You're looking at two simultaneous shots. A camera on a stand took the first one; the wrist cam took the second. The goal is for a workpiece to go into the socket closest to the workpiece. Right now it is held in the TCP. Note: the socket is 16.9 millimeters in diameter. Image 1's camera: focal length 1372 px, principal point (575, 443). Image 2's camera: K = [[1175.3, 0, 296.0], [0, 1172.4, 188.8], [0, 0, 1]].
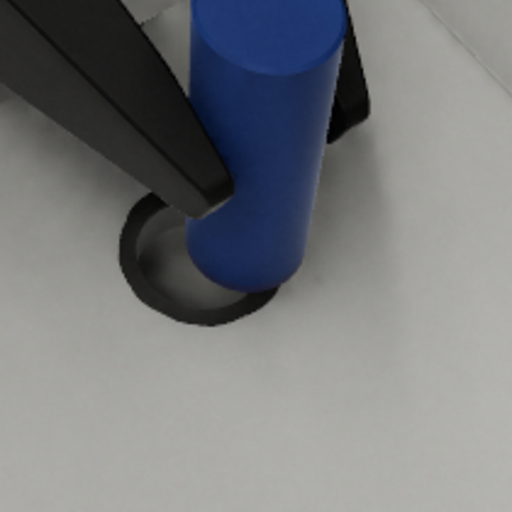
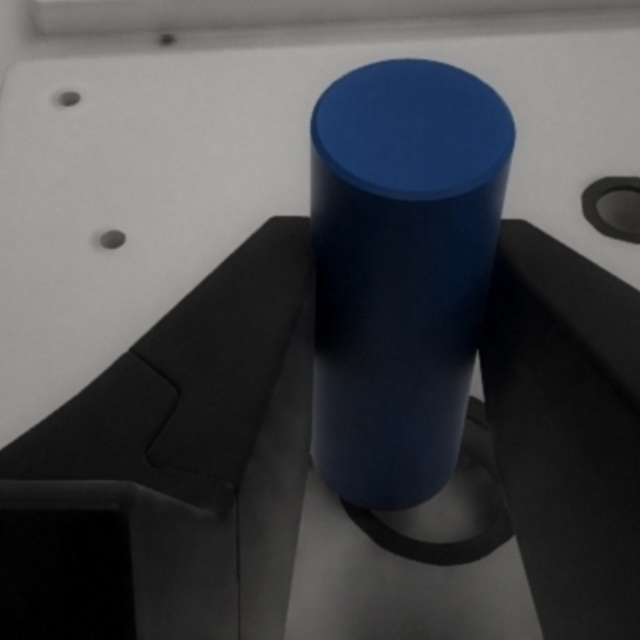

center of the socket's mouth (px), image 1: (201, 252)
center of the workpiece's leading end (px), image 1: (246, 241)
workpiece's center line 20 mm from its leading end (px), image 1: (254, 161)
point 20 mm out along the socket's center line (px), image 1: (211, 177)
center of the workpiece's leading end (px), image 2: (383, 446)
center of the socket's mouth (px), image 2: (435, 471)
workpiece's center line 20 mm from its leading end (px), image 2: (392, 339)
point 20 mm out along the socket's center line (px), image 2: (448, 360)
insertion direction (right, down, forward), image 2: [0.02, 0.71, 0.70]
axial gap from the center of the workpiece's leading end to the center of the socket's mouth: 1 mm
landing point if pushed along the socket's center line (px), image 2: (383, 453)
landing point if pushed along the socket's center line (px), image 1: (245, 246)
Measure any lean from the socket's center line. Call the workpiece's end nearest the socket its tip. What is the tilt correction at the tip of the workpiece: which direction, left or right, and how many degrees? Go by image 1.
Left, 2.1°
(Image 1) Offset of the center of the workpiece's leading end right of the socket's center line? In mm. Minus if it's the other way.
6
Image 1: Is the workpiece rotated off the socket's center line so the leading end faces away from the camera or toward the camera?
toward
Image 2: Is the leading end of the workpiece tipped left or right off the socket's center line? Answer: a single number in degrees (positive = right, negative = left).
-0.8
